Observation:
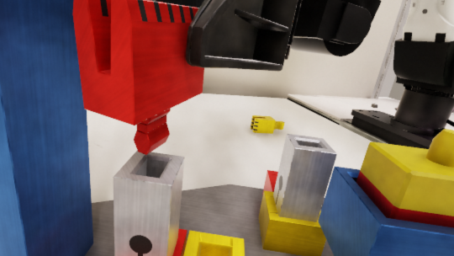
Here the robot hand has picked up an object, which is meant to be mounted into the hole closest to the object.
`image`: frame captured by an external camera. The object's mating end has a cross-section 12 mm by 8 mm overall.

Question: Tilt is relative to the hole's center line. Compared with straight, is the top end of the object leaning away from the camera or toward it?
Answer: Toward
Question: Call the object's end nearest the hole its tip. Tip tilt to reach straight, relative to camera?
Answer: 5° toward the camera.
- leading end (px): (152, 147)
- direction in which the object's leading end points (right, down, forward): [-0.09, 0.92, 0.39]
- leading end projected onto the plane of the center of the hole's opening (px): (151, 161)
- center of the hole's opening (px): (152, 165)
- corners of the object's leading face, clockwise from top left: (136, 151), (156, 139), (167, 142), (147, 156)
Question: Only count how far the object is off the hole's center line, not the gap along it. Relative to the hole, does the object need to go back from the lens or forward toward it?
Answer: Forward toward the lens, 3.1 mm.
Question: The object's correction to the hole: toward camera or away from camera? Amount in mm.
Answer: Toward camera, 3.1 mm.
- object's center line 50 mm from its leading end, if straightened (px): (157, 8)
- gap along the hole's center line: 6.4 mm
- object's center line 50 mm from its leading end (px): (151, 7)
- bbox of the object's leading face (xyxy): [136, 139, 167, 156]
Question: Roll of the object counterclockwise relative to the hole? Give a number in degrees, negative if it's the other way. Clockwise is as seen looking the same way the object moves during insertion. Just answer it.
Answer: -20
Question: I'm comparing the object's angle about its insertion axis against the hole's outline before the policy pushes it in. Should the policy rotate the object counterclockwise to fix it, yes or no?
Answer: Yes.
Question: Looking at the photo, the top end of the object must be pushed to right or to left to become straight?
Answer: right
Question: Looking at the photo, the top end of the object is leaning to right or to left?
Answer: left
